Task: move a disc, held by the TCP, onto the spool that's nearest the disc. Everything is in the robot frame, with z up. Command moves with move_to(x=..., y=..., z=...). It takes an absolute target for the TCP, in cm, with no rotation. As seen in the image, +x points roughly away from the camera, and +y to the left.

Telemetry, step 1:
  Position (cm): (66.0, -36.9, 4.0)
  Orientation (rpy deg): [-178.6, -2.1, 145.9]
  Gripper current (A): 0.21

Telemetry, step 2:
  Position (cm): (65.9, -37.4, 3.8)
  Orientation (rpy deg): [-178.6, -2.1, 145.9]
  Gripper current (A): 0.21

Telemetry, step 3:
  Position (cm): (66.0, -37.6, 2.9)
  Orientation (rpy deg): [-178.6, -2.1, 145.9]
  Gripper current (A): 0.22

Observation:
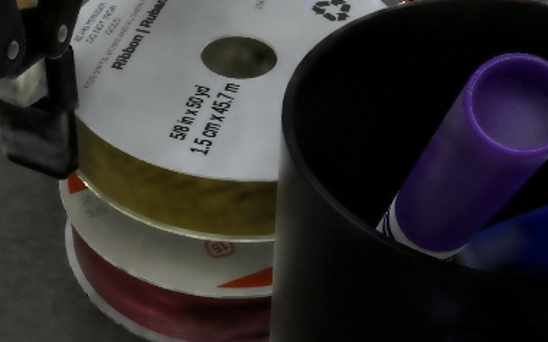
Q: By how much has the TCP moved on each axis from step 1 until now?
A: (0.0, -0.7, -1.1)
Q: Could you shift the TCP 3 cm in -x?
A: move_to(x=63.0, y=-37.6, z=2.9)
